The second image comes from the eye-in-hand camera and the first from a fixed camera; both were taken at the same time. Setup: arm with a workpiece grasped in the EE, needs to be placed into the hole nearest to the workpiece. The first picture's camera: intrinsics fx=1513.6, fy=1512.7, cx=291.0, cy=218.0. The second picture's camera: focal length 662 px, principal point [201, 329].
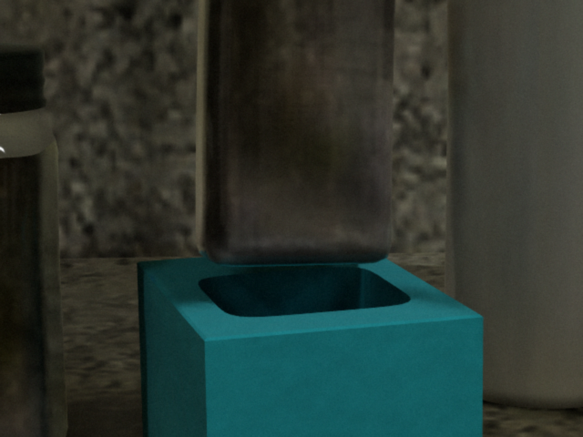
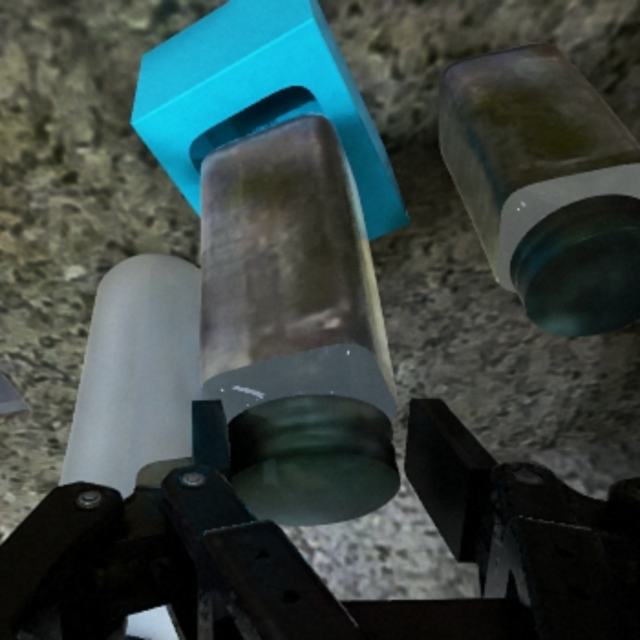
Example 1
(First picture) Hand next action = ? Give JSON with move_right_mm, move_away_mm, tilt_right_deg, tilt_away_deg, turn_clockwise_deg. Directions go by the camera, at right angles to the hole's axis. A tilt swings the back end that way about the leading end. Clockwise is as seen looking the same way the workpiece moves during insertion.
{"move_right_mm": 2.6, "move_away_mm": -0.4, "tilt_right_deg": 0, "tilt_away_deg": -7, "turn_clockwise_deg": -6}
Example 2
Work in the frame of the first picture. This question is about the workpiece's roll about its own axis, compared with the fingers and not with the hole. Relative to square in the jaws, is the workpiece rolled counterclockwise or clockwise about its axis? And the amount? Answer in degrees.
26 degrees counterclockwise
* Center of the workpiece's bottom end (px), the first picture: [290, 258]
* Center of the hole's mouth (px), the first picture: [301, 290]
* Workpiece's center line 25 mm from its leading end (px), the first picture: [289, 161]
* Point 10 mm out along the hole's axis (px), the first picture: [300, 252]
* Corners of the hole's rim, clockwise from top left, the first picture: [189, 277], [361, 264], [422, 303], [230, 319]
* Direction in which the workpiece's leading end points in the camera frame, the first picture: [0.01, 1.00, 0.05]
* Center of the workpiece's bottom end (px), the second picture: [280, 177]
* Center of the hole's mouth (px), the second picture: [271, 165]
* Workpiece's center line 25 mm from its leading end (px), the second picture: [287, 228]
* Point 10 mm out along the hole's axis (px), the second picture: [273, 181]
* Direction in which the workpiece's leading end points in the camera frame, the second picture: [-0.02, -0.80, 0.60]
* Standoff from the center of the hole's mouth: 8.2 mm
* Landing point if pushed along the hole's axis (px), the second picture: [279, 164]
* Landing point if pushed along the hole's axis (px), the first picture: [291, 290]
